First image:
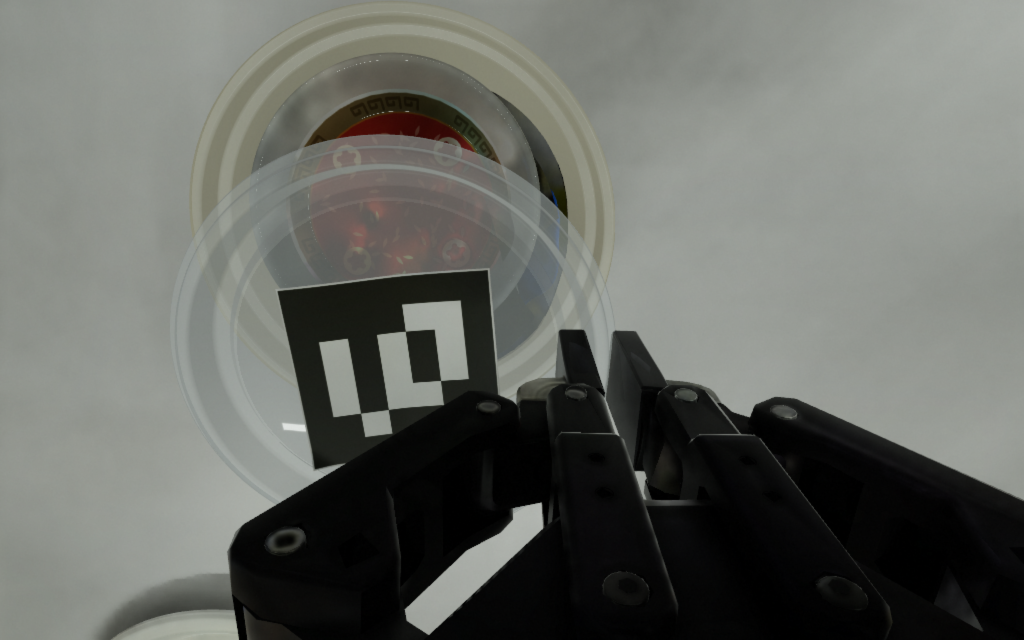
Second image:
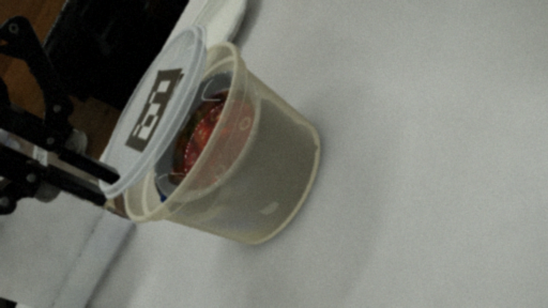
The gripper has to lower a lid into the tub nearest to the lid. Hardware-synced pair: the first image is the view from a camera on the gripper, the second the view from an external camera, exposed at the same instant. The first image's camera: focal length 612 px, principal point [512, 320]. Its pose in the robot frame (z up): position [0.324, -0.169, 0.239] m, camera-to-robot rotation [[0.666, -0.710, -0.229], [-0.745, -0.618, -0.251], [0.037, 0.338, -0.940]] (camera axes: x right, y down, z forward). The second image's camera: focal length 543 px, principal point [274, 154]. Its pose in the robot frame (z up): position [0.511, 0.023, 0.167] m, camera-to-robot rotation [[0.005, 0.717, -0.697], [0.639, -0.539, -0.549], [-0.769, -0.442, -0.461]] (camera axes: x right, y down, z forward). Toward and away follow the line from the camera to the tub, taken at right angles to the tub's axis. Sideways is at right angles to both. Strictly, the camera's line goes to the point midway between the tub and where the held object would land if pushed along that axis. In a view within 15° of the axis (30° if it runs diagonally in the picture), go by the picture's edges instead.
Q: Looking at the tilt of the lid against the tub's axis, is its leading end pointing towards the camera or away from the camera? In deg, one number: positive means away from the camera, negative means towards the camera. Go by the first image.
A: -1.3
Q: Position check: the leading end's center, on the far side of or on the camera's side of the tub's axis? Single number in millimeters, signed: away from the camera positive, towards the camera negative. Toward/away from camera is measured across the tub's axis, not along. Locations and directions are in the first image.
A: 31
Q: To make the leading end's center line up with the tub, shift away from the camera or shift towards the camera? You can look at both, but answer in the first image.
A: Towards
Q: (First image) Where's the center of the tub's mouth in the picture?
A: [406, 236]
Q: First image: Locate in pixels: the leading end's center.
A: [401, 353]
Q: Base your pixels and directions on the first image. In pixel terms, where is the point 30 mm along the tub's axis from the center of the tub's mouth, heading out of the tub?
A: [389, 264]
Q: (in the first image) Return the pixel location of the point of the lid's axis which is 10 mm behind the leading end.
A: [396, 368]
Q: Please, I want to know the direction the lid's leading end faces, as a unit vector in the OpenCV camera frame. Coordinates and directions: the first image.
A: [-0.04, -0.36, 0.93]
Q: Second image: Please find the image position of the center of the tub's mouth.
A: [176, 127]
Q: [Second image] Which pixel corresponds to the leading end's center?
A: [160, 114]
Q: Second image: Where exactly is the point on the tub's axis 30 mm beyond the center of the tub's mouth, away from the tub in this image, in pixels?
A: [129, 102]
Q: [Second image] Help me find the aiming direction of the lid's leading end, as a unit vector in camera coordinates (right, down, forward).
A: [0.78, 0.44, 0.44]
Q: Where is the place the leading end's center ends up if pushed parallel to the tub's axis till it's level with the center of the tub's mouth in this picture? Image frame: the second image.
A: [164, 116]
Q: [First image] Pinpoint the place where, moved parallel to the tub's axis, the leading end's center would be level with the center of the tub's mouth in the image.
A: [402, 350]
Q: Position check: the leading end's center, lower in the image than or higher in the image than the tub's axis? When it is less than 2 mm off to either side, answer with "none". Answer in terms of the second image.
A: Higher
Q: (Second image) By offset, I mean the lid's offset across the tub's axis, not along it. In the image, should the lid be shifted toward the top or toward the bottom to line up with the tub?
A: Toward the bottom
